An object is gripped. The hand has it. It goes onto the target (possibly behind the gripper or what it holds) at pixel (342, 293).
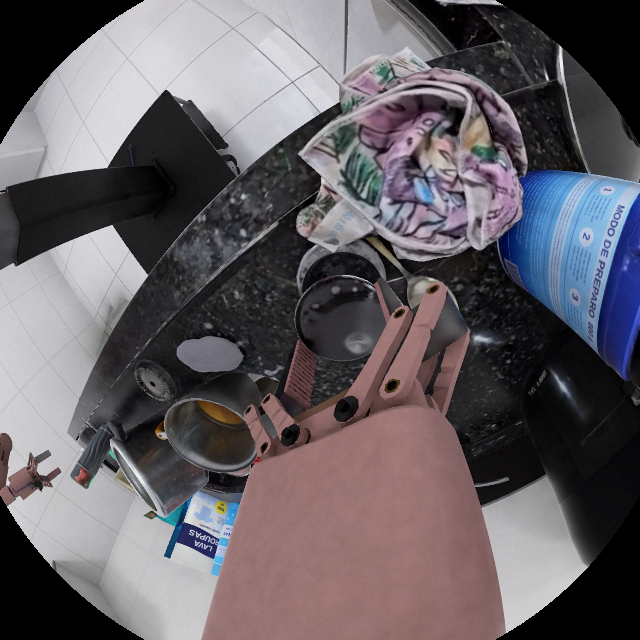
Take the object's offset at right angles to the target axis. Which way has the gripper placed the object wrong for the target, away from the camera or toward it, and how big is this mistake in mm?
Away from the camera, 6 mm.
